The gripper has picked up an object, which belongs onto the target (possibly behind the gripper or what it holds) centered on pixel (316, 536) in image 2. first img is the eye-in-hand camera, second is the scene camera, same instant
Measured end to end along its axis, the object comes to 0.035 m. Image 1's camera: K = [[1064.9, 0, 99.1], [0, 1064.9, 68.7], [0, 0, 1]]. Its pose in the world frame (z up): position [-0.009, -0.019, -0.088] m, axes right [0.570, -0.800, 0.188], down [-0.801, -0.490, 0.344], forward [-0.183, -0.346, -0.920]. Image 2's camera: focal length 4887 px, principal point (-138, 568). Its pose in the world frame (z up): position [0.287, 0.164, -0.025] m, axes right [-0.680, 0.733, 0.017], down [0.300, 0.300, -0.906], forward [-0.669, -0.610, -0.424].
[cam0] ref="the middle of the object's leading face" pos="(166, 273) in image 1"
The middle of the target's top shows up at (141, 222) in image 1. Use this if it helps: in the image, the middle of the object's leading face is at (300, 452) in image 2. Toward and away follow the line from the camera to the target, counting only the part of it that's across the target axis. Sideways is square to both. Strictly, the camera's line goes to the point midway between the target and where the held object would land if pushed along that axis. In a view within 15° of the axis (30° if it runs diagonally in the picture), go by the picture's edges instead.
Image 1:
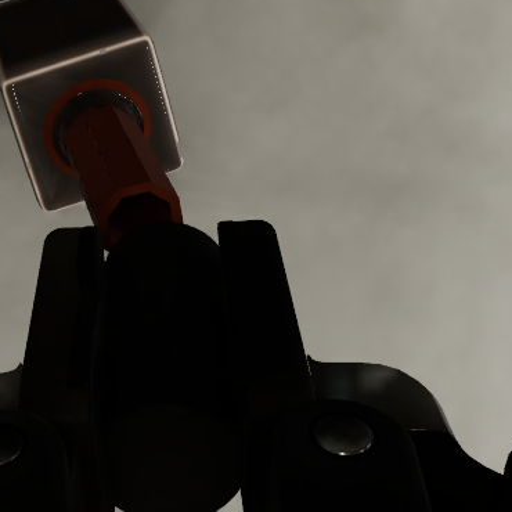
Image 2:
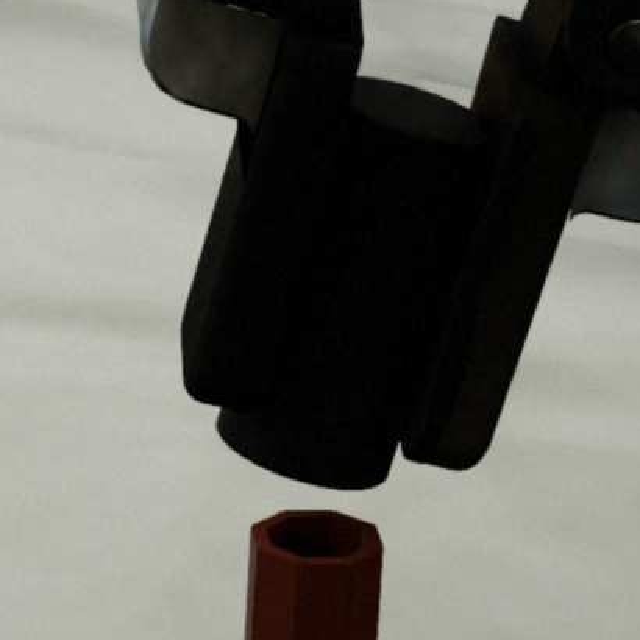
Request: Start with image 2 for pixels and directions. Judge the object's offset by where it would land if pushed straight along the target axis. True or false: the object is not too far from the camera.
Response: False
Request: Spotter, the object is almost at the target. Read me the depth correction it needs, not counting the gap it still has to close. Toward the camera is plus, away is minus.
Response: +4.4 mm
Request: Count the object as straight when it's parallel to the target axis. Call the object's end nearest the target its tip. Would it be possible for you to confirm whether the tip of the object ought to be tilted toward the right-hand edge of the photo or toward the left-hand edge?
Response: It ought to be tilted toward the right-hand edge.
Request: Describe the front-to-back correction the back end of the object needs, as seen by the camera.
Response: Leaning toward the camera
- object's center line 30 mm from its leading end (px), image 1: (167, 433)
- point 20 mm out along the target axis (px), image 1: (177, 300)
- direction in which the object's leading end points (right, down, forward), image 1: [0.05, -0.41, 0.91]
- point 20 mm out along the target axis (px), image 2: (328, 339)
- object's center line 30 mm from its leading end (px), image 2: (397, 158)
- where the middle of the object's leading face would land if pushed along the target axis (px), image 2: (297, 516)
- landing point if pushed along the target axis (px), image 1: (154, 249)
